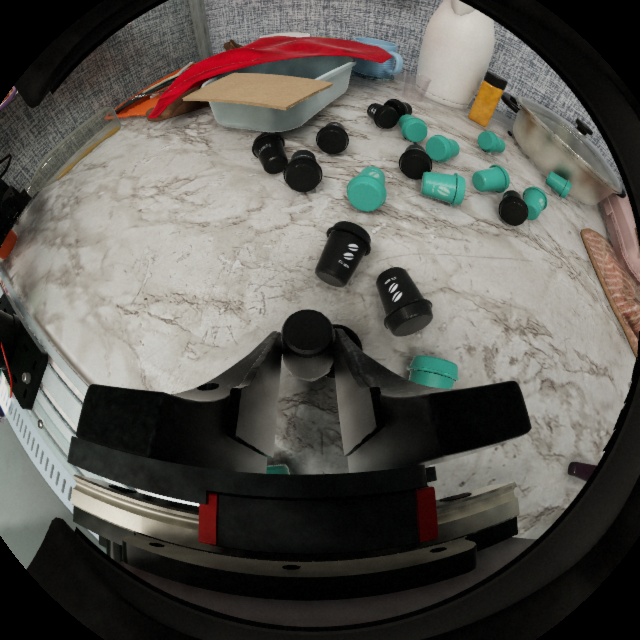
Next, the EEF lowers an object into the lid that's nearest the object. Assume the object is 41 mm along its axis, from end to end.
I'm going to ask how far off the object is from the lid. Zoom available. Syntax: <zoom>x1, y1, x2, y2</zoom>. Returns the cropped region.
<zoom>200, 270, 400, 470</zoom>
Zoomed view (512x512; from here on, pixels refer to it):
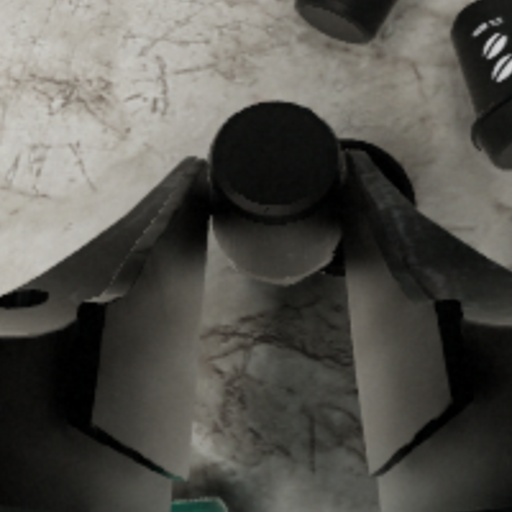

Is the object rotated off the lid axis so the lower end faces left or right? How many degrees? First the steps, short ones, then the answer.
Lower end at (278, 224)
30 mm back along its center line: (276, 177)
If it were straight, that would be at (276, 191)
The difference has a component of 0.7 px left
At about 5.02 px/mm, that's 0.7 / 5.02 = 0.1 mm
Its top leans asin(0.1 / 30) = 0° that way
Answer: 0 degrees

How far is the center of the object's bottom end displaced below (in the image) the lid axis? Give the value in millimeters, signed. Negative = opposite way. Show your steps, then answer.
Lower end at (278, 224), lid at (346, 205)
Gap along the axis ≈ 8.1 mm
Pushed straight in, it lands at (279, 231)
Its miss has a component of 26.6 px toward the bottom of the picture
Scale that way ≈ 3.83 px/mm
Offset = 26.6 / 3.83 = 6.9 mm
Answer: 6.9

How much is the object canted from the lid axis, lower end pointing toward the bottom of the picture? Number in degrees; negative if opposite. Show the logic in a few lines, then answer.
Lower end at (278, 224)
30 mm back along its center line: (276, 177)
If it were straight, that would be at (276, 191)
The difference has a component of 14.8 px toward the top of the picture
At about 4.83 px/mm, that's 14.8 / 4.83 = 3.1 mm
Its top leans asin(3.1 / 30) = 6° that way, so its lower end points toward the bottom of the picture
Answer: 6

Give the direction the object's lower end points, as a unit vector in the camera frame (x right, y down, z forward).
[-0.02, 0.44, 0.90]

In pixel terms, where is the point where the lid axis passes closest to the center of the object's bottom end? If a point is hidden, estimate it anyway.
(349, 197)
